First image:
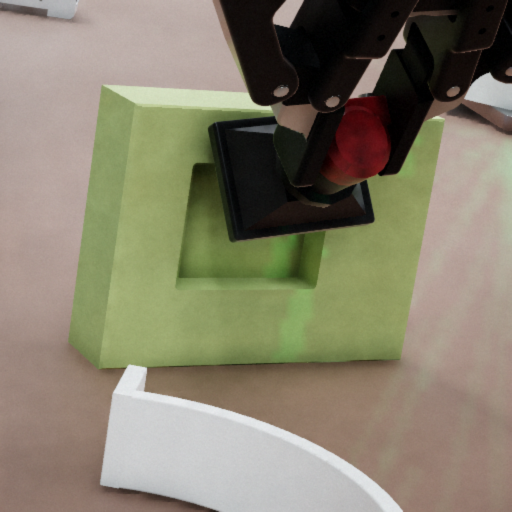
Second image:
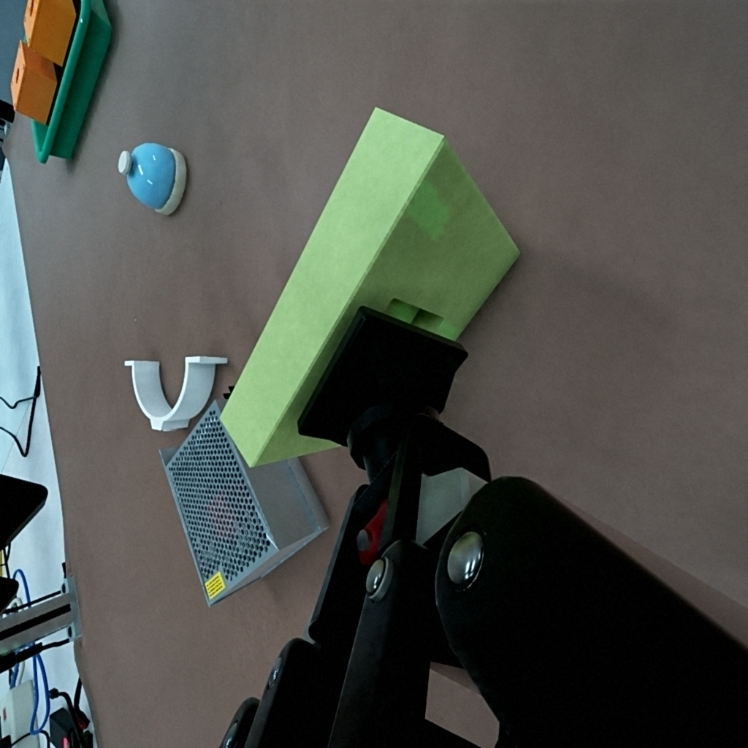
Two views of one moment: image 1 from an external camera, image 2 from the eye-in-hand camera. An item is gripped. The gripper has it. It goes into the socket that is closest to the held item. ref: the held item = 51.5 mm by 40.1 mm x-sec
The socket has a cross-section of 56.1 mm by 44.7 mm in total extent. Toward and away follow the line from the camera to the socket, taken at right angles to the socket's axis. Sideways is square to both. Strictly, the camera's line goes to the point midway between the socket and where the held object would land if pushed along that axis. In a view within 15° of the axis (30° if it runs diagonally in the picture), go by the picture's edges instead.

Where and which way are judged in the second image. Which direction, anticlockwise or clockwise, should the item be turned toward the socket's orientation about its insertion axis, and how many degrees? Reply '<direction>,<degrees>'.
clockwise,7.8
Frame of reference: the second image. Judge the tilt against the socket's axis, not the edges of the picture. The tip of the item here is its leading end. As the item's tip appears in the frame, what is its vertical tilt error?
Tip tilted up
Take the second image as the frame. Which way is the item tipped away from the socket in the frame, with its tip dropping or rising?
rising
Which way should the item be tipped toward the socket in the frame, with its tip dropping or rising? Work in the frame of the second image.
dropping
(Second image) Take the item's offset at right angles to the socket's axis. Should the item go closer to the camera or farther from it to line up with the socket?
Farther
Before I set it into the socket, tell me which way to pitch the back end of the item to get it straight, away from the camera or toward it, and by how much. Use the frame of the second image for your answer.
Away from the camera by 25.0°
